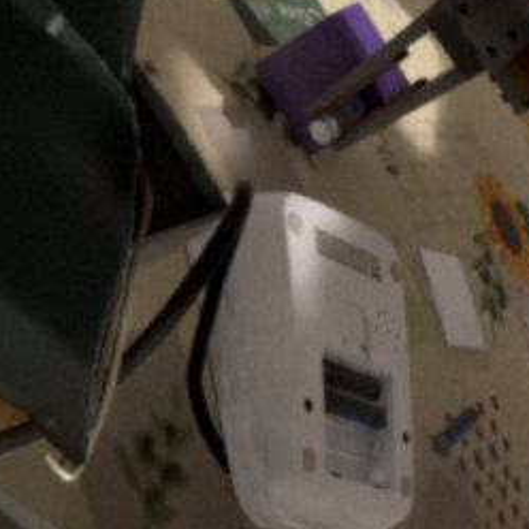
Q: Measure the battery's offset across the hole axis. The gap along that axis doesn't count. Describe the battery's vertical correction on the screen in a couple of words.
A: Move it up
